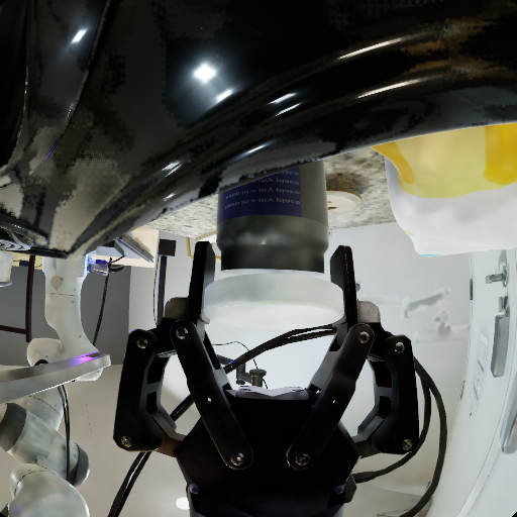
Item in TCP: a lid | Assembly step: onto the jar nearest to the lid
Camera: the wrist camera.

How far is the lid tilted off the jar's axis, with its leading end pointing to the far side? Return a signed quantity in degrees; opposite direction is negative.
16

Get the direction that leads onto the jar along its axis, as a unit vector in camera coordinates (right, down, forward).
[0.03, -0.99, 0.14]

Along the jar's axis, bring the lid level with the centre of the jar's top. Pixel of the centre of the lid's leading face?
(274, 271)

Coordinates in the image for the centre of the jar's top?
(272, 274)

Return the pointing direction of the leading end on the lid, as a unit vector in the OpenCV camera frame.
[0.04, -0.91, 0.41]

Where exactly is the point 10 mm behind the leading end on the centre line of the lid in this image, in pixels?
(273, 317)

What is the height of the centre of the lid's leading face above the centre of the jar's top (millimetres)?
12.4 mm

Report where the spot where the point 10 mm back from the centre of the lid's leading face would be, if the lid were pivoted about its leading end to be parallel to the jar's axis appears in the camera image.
(273, 318)

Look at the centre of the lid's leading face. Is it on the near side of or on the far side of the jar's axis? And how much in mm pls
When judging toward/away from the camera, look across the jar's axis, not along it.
Can't tell exactly from this view: probably between 32.0 mm to the near side and 1.0 mm to the near side. A closer look or another angle would help.

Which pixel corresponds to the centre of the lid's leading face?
(273, 297)

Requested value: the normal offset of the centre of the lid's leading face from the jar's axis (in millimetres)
19.6 mm
